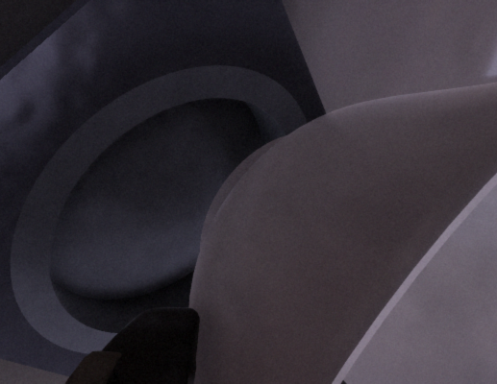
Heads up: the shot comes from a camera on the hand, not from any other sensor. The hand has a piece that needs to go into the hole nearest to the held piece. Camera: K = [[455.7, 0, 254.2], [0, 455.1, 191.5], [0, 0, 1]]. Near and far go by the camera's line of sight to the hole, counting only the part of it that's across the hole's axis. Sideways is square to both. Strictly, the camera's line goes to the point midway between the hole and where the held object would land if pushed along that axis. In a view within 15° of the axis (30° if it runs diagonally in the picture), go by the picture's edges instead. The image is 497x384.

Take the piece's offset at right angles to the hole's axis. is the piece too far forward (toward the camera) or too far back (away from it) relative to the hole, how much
too far back, 6.7 mm

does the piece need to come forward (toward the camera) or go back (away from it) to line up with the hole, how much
forward, 6.7 mm

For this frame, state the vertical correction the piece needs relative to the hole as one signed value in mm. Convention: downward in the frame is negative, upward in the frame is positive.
-19.8 mm

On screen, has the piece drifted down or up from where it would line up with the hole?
Up

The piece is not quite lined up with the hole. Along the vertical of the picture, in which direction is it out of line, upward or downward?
Upward

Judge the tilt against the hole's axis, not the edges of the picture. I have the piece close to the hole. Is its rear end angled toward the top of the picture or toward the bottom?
Top

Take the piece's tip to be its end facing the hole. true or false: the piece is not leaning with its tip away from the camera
false

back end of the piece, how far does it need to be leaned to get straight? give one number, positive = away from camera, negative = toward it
+7°
